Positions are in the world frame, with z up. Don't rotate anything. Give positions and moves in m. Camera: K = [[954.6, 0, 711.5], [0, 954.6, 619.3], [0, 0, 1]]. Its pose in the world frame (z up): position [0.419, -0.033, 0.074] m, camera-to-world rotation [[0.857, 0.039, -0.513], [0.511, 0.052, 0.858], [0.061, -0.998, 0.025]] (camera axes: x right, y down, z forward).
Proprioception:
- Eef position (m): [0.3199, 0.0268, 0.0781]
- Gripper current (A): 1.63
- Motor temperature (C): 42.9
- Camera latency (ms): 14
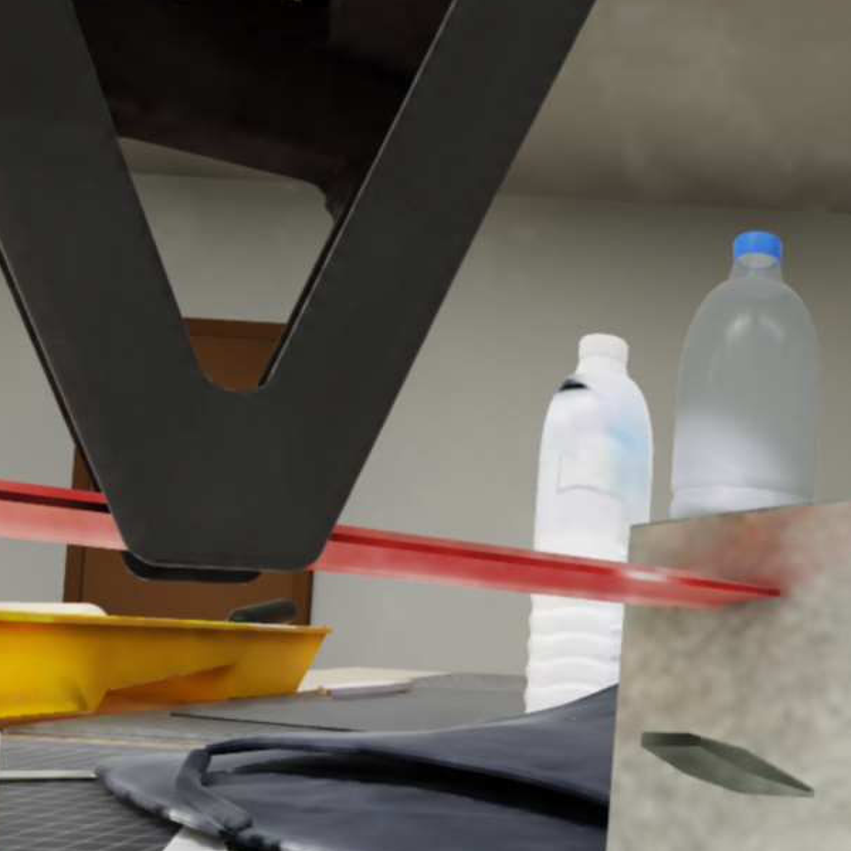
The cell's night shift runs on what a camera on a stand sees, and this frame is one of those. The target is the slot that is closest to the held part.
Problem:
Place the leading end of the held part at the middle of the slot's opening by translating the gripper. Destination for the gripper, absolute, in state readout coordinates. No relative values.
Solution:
[0.3263, 0.0237, 0.0553]

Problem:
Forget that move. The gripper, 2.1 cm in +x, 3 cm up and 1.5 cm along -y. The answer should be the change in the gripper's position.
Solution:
[0.0210, -0.0150, 0.0300]

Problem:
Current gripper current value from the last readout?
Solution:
1.63 A
